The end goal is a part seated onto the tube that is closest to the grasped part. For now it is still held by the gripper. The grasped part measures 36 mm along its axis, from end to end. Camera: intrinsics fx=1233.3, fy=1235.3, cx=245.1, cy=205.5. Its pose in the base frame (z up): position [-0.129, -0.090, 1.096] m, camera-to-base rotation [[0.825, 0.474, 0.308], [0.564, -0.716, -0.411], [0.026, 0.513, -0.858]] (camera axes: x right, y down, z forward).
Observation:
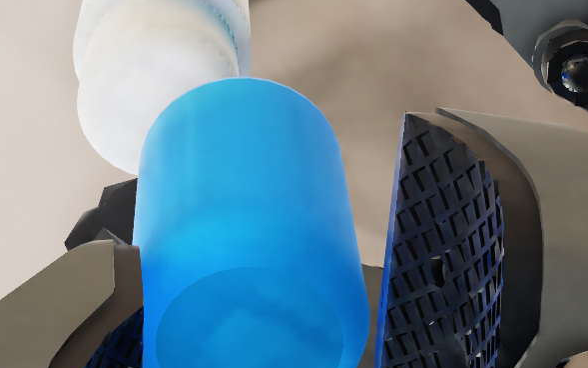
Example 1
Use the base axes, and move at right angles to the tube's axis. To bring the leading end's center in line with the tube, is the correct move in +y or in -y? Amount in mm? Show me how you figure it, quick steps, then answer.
Move right ≈ -10.5 mm, along [0.84, 0.54, 0.00]
Move away from the camera ≈ 0.6 mm, along [0.54, -0.84, 0.00]
y: -10.5 × 0.54 + 0.6 × -0.84 = -6.2 mm
Final answer: 6.2 mm -y
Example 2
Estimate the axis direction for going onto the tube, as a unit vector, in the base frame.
[0.00, 0.00, -1.00]
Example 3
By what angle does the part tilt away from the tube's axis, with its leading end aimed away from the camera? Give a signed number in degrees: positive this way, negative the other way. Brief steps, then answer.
If it were straight, the part would be seen about 29° from end-on
It's seen about 28° from end-on
Its rear end leans 29 - 28 = 1° toward the camera, so its leading end points away from the camera
Final answer: +1
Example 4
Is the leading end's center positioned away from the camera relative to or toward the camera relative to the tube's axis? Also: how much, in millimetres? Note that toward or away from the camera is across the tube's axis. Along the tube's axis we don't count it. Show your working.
Leading end at (240, 168), tube at (158, 110)
Gap along the axis ≈ 16.6 mm
Pushed straight on, it lands at (237, 108)
Its miss has a component of 3.9 px toward the camera
Scale that way ≈ 6.76 px/mm
Offset = 3.9 / 6.76 = 0.6 mm
Final answer: 0.6 mm toward
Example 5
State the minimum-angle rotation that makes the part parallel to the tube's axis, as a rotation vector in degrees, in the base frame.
[1, 1, 0]
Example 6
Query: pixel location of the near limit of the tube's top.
(158, 33)
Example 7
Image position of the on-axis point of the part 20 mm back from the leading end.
(245, 257)
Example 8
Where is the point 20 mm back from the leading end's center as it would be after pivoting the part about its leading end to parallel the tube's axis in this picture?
(245, 259)
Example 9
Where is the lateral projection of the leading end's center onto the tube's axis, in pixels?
(154, 171)
